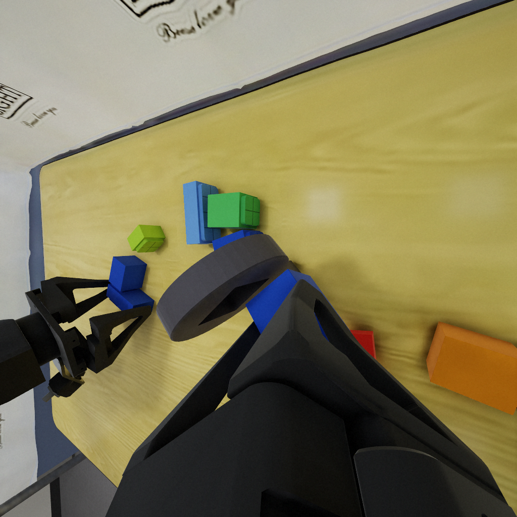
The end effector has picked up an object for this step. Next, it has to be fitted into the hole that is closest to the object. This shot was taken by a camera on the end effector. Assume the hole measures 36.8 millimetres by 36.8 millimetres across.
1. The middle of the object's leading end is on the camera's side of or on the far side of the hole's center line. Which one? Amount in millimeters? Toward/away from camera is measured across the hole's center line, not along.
Unclear from this view: somewhere between 12.0 mm to the camera's side and 1.0 mm to the camera's side. A closer look or another angle would help.
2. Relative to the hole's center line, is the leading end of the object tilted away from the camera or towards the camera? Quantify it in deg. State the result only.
10° away
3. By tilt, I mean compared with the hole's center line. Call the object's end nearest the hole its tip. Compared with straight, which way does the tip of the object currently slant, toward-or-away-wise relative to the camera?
Away from the camera
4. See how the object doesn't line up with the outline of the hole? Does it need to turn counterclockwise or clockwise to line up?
counterclockwise
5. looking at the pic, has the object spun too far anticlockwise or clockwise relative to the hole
clockwise
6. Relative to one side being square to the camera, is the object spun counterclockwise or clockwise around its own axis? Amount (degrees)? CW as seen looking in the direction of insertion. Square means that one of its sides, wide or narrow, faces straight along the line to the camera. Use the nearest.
21° counterclockwise
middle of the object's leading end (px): (279, 289)
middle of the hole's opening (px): (235, 300)
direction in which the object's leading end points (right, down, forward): [-0.47, -0.75, 0.46]
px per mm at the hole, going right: 1.7
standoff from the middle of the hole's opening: 11.1 mm
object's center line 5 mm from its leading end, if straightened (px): (284, 296)
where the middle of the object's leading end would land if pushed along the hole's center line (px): (268, 274)
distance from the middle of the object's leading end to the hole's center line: 25.4 mm
